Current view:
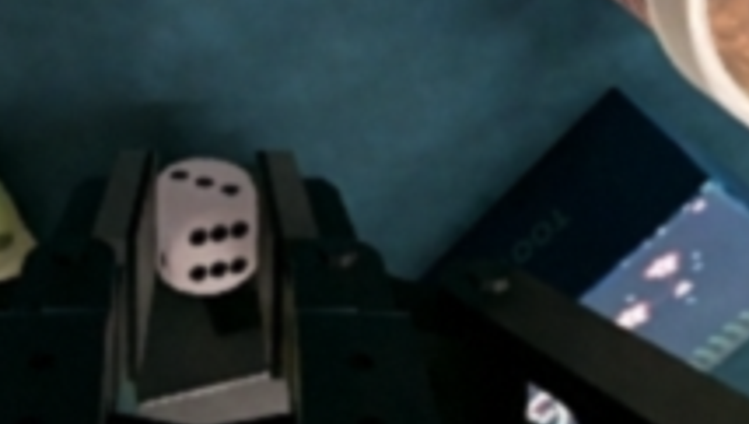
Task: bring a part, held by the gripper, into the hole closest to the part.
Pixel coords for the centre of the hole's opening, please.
(248, 290)

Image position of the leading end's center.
(203, 264)

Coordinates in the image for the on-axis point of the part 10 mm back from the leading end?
(204, 218)

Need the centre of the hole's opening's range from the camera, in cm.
17.9 cm

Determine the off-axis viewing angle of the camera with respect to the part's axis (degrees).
53.4

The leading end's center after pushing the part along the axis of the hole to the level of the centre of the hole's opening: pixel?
(203, 304)

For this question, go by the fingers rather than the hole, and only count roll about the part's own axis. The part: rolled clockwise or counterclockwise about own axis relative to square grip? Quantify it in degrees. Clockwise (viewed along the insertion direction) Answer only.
17.7° counterclockwise

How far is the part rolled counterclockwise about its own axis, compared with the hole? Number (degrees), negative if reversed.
2.0

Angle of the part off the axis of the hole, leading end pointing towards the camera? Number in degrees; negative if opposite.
8.7

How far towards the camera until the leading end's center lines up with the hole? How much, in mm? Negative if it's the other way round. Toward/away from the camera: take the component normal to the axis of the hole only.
-3.8

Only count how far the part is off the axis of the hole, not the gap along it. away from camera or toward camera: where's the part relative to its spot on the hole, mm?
toward camera, 3.8 mm

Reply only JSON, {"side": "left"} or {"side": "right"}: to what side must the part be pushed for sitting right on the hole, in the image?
{"side": "right"}

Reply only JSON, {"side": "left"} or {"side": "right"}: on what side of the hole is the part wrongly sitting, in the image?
{"side": "left"}

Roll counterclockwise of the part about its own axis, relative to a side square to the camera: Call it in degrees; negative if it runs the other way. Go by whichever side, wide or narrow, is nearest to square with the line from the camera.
17.5
